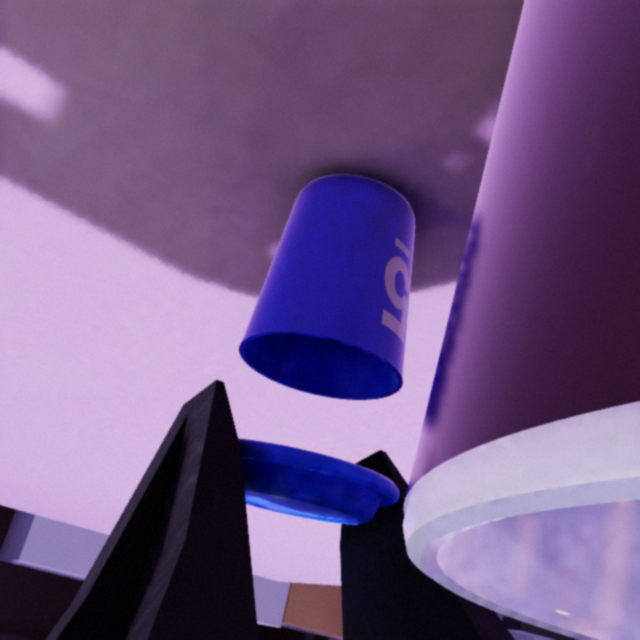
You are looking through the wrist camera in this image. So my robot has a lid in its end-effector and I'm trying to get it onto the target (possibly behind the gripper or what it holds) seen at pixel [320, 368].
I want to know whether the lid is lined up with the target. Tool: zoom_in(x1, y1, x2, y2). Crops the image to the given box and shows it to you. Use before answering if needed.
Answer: zoom_in(120, 210, 490, 580)
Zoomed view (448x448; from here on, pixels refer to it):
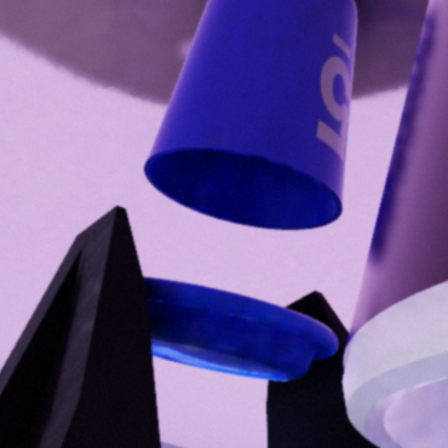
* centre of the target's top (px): [242, 192]
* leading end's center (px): [212, 309]
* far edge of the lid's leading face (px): [208, 327]
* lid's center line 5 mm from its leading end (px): [204, 343]
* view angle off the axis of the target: 69.6 degrees
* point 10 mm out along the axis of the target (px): [228, 254]
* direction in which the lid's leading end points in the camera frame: [0.21, -0.92, 0.35]
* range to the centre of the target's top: 13.6 cm
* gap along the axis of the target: 18 mm
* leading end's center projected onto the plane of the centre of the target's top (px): [237, 199]
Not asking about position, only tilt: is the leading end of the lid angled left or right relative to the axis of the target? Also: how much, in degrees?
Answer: left, 0.4 degrees
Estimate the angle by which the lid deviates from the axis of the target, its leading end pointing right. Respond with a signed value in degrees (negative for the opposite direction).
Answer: -0.4
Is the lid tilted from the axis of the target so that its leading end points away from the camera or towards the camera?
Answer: towards
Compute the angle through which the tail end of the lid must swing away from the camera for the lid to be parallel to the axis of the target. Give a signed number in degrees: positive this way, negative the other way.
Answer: -3.9
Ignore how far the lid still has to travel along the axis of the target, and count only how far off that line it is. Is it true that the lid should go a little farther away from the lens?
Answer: No
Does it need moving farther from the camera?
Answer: No.
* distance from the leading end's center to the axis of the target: 4 mm
